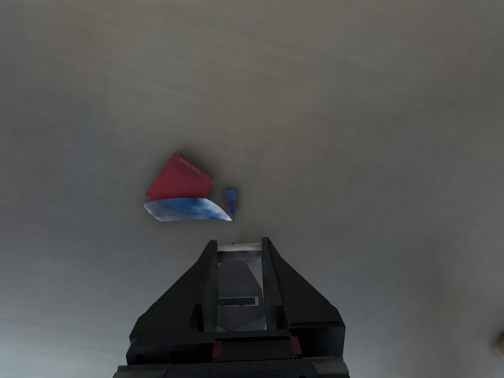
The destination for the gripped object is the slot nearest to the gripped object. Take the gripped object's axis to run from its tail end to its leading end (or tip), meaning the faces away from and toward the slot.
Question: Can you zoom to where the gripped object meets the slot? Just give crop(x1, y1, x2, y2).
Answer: crop(170, 220, 280, 330)
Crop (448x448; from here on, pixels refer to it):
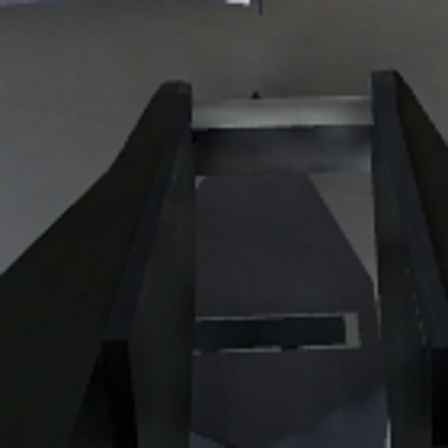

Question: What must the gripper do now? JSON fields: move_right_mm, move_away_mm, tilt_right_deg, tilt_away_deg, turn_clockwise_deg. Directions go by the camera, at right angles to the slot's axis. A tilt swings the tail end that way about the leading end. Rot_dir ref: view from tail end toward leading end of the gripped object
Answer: {"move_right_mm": -5.8, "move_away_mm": -4.6, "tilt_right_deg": 1, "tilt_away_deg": 14, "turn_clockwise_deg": -1}

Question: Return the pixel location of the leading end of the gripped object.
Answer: (287, 159)

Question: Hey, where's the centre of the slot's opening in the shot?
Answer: (255, 333)

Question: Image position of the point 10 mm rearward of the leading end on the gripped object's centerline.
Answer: (286, 117)

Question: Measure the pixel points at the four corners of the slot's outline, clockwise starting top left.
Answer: (165, 321), (344, 314), (347, 345), (162, 352)

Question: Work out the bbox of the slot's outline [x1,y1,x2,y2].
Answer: [162, 314, 347, 352]

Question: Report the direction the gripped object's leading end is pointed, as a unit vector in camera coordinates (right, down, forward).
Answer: [-0.01, 0.82, 0.57]

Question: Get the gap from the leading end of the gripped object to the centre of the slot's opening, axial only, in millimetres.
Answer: 32.0

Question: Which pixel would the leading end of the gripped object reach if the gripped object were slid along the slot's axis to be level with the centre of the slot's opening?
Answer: (288, 312)
